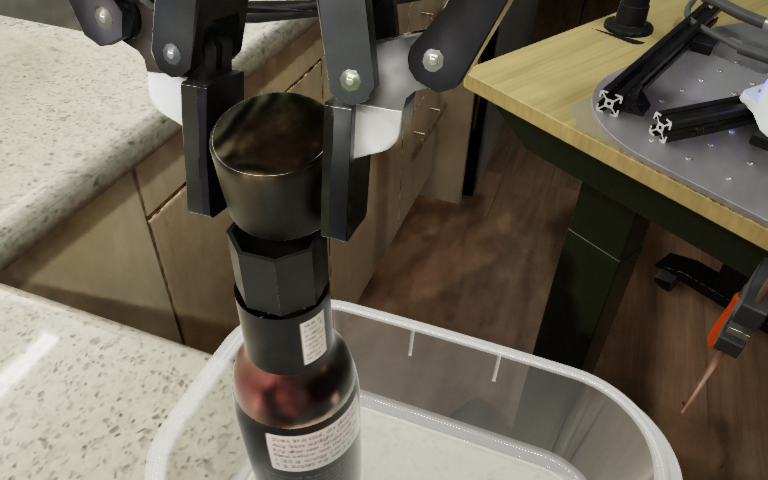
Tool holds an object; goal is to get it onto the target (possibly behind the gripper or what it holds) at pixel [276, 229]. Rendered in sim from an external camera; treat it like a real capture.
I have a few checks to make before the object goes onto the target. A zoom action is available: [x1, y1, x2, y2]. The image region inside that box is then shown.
[150, 60, 400, 310]
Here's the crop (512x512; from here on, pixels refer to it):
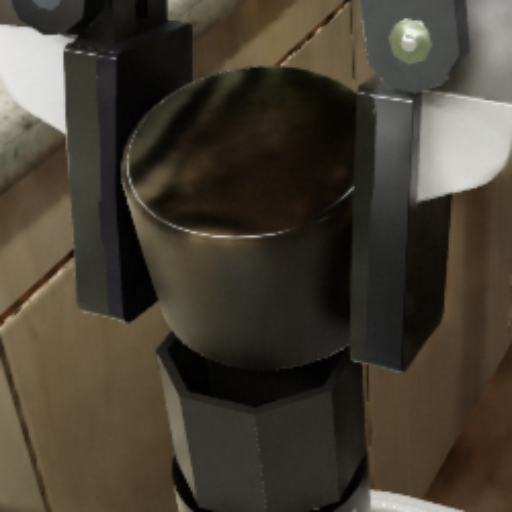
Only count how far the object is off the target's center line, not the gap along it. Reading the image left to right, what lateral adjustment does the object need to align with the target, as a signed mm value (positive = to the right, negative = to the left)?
-4 mm
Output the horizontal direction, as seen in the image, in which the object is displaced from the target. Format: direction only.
right
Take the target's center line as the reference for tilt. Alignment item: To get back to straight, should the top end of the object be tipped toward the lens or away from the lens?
The top end should be tipped 10° away from the lens.
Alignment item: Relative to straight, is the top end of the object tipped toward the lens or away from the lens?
The top end is tipped 10° toward the lens.
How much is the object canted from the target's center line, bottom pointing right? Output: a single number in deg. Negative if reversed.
5
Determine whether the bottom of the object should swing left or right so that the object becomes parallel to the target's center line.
left
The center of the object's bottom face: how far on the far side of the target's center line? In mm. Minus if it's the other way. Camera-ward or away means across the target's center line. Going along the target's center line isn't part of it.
6
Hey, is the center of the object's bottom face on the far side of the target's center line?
yes
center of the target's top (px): [258, 346]
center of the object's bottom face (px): [279, 278]
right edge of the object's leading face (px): [397, 260]
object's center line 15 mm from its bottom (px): [263, 203]
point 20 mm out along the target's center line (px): [245, 229]
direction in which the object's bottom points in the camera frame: [0.02, 0.62, 0.78]
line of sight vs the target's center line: 51 degrees
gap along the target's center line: 7 mm
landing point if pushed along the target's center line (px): [283, 315]
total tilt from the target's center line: 11 degrees
